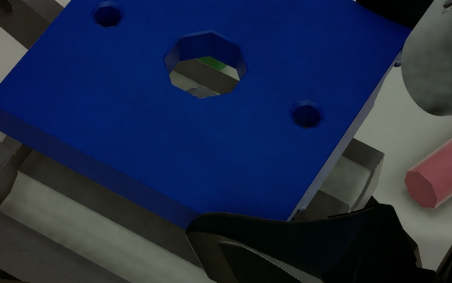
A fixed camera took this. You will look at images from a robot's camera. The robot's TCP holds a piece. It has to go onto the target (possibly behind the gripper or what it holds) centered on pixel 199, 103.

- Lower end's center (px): (203, 89)
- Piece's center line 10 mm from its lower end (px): (205, 68)
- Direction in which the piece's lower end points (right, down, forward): [-0.07, 0.56, 0.83]
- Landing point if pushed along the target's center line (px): (203, 93)
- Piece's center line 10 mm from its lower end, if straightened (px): (205, 68)
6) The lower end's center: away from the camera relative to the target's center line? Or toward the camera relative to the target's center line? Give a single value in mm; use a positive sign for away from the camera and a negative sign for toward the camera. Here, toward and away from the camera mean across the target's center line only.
3.6
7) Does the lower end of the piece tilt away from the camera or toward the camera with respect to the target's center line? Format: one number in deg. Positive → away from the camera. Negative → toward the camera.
-0.7
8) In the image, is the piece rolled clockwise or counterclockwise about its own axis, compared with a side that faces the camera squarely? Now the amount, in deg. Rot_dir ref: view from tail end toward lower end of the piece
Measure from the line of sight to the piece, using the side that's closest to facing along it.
Clockwise, 27.3 degrees
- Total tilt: 0.7 degrees
